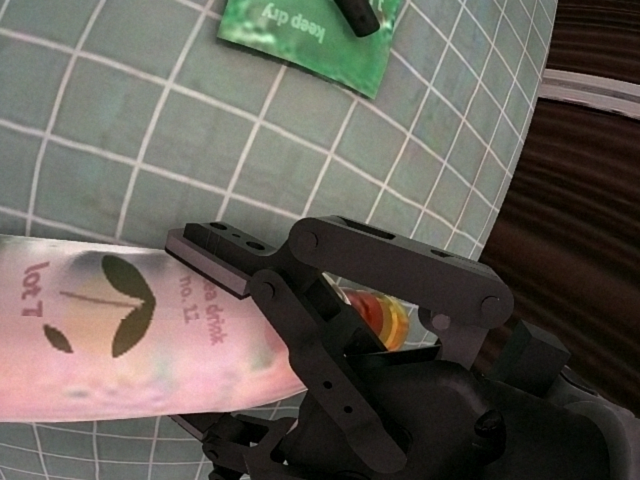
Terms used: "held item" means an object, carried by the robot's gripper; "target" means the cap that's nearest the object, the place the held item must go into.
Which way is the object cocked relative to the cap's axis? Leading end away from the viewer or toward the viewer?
away
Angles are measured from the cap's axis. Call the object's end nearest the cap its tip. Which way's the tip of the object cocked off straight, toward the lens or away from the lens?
Away
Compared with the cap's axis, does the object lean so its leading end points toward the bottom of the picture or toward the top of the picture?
up
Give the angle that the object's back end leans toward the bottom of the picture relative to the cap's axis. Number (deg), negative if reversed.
12
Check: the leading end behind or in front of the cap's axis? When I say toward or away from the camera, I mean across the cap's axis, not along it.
in front
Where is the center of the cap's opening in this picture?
(369, 324)
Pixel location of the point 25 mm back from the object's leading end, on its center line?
(331, 322)
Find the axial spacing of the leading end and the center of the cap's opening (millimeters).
13 mm
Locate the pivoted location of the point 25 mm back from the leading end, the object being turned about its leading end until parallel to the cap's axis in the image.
(330, 312)
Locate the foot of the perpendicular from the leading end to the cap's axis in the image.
(355, 322)
